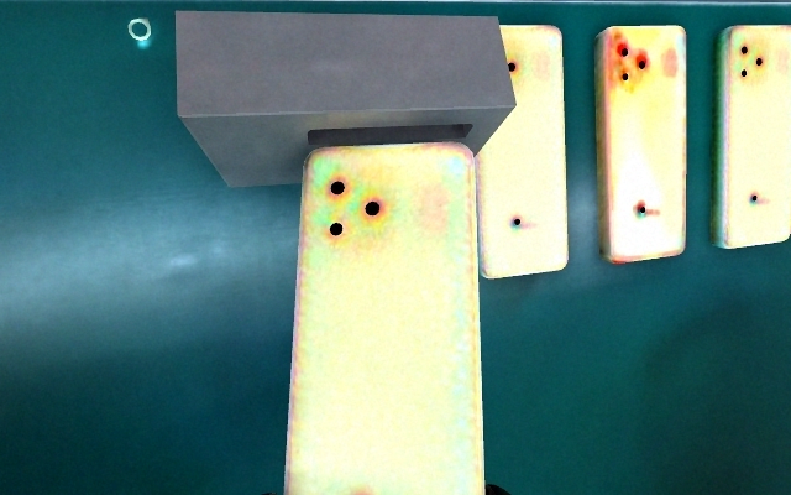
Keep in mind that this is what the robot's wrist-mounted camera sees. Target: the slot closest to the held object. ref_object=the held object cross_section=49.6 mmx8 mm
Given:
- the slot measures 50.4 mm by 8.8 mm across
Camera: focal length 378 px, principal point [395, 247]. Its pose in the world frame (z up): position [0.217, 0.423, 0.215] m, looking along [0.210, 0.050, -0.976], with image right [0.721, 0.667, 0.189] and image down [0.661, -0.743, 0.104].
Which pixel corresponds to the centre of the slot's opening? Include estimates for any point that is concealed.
[392, 134]
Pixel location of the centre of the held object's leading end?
[388, 148]
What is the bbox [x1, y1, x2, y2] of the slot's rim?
[306, 123, 475, 144]
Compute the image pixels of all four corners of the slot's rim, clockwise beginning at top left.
[306, 129], [475, 123], [465, 137], [308, 144]
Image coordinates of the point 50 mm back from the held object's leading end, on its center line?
[385, 320]
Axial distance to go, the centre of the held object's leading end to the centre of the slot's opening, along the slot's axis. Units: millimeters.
5.5 mm
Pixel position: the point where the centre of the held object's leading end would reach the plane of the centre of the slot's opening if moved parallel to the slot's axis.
[385, 131]
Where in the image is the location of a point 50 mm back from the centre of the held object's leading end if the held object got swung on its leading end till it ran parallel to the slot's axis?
[411, 318]
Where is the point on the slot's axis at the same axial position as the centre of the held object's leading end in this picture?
[394, 150]
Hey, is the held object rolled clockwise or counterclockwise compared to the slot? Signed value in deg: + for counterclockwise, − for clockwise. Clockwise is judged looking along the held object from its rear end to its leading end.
+16
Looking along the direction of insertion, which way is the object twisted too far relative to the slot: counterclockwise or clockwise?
counterclockwise
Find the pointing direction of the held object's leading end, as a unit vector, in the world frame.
[-0.60, 0.75, -0.29]
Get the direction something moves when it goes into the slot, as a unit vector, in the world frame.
[-0.70, 0.64, -0.32]
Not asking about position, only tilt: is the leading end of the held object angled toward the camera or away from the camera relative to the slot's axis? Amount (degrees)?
0 degrees
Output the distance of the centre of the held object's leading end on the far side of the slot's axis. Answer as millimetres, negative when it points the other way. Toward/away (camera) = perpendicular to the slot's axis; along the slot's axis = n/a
-2.3
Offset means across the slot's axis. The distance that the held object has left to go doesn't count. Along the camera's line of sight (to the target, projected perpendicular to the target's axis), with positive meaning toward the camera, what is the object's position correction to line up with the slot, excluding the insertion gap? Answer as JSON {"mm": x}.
{"mm": -2.3}
